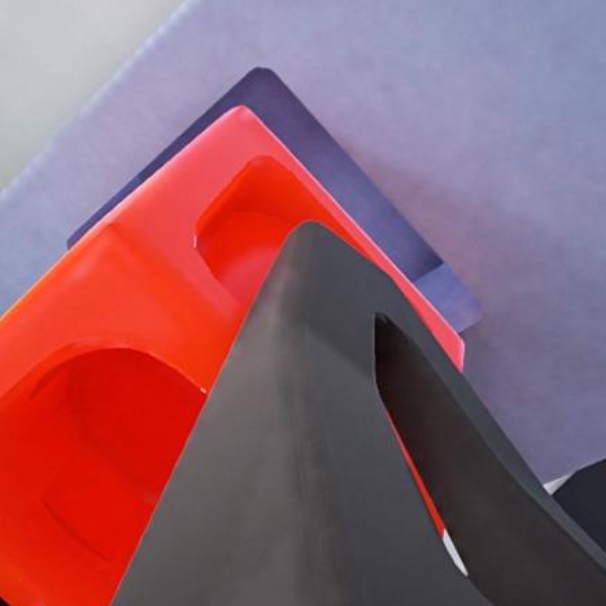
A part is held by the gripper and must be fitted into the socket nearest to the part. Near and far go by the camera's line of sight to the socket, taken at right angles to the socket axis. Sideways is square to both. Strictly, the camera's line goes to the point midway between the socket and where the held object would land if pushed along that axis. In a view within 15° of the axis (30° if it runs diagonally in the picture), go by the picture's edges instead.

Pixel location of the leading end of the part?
(246, 317)
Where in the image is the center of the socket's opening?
(264, 277)
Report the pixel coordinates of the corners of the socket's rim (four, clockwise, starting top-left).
(60, 244), (262, 59), (490, 314), (265, 444)
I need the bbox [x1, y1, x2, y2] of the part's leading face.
[41, 96, 471, 497]
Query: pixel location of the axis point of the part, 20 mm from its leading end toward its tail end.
(203, 390)
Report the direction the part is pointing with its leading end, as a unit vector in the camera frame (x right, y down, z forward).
[0.22, -0.42, 0.88]
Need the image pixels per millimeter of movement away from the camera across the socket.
5.6
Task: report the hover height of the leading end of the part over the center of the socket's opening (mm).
7.1
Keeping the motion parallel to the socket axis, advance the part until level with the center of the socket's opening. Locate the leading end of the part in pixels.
(261, 291)
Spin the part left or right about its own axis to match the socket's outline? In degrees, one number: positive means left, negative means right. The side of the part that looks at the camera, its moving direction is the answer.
-2
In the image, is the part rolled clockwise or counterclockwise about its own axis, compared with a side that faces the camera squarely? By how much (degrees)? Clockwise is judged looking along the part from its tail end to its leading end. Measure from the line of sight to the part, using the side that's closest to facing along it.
17 deg clockwise
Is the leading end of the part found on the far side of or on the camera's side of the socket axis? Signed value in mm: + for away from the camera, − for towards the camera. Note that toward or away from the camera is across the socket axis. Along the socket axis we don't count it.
2.4
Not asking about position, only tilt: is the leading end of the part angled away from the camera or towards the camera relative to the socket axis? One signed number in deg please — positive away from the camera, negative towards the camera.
8
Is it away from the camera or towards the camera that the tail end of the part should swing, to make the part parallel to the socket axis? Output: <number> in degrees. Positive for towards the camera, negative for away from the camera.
-8
